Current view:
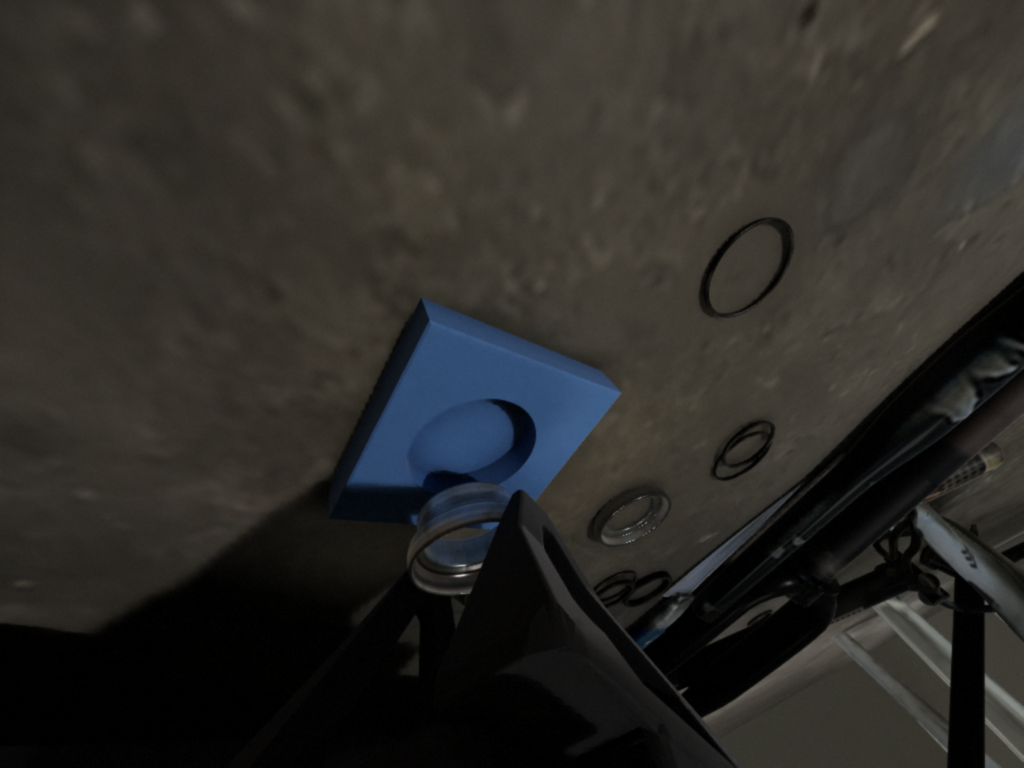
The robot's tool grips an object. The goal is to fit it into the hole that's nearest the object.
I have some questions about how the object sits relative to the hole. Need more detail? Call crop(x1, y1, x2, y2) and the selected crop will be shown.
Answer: crop(350, 340, 610, 600)
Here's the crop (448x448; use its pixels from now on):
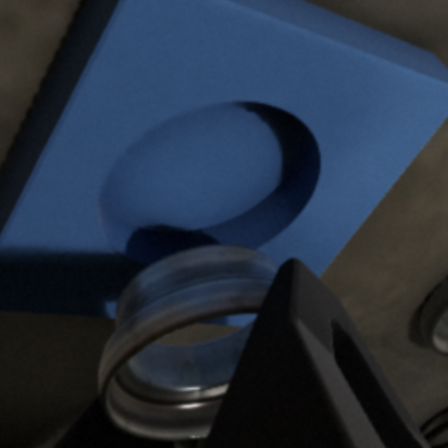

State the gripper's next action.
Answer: Tilt the object's tail end 4° right, pivoting on its leading end. Shift the object 9 mm right and 19 mm toward the camera. Then slide it straight in.

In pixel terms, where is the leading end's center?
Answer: [201, 299]

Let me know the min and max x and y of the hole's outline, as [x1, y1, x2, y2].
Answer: [97, 101, 320, 268]

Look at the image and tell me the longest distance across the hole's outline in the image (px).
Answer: 232

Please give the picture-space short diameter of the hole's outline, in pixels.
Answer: 155

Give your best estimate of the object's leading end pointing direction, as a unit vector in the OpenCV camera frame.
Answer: [-0.26, -0.59, 0.76]

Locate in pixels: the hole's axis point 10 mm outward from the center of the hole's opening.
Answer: [228, 230]

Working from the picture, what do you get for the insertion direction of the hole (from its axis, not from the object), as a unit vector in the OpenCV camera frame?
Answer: [-0.33, -0.58, 0.75]

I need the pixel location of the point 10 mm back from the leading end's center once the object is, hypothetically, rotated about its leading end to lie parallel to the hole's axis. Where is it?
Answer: [213, 342]

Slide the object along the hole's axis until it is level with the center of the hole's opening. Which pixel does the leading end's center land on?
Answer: [191, 264]

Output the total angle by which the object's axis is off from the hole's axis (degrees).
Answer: 4

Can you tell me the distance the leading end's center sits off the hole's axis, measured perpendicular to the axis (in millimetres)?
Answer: 21
